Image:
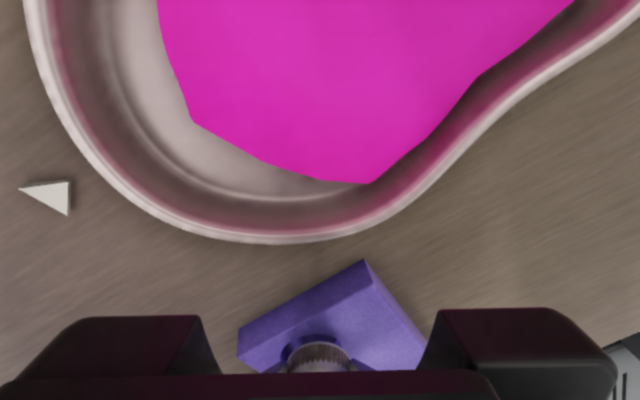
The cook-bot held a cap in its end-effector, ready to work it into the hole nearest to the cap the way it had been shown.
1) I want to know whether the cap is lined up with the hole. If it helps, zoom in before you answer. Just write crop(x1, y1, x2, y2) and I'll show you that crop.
crop(260, 280, 380, 400)
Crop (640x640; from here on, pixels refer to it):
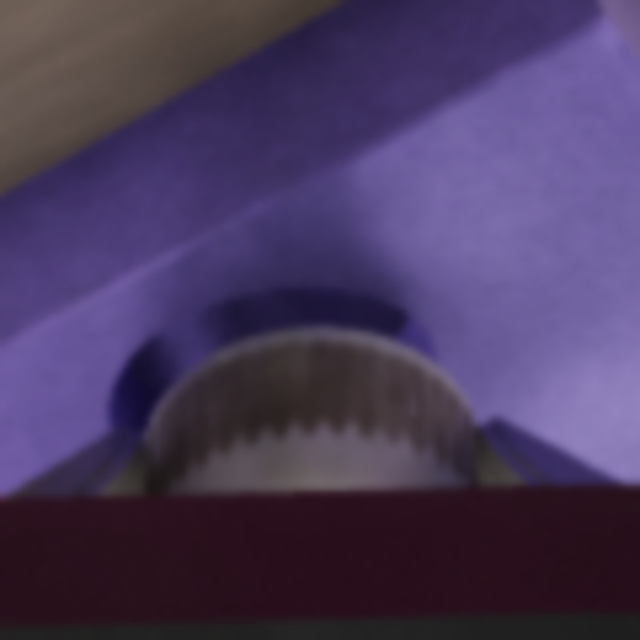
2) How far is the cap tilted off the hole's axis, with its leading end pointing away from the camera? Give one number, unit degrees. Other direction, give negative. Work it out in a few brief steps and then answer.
If it were straight, the cap would be seen about 59° from end-on
It's seen about 50° from end-on
Its rear end leans 59 - 50 = 9° towards the camera, so its leading end points away from the camera
Answer: 9
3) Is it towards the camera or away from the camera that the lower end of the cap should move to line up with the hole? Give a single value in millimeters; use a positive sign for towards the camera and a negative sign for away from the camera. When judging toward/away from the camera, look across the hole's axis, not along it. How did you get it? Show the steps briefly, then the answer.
Leading end at (311, 451), hole at (275, 394)
Gap along the axis ≈ 5.9 mm
Pushed straight in, it lands at (302, 390)
Its miss has a component of 1.2 px away from the camera
Scale that way ≈ 6.38 px/mm
Offset = 1.2 / 6.38 = 0.2 mm
Answer: 0.2
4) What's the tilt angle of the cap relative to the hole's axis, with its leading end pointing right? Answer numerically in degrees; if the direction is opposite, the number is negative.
6
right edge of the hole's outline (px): (438, 363)
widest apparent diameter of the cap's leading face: 335 px
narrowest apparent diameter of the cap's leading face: 243 px
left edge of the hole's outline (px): (109, 426)
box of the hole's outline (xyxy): [108, 287, 438, 492]
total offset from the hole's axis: 2.5 mm
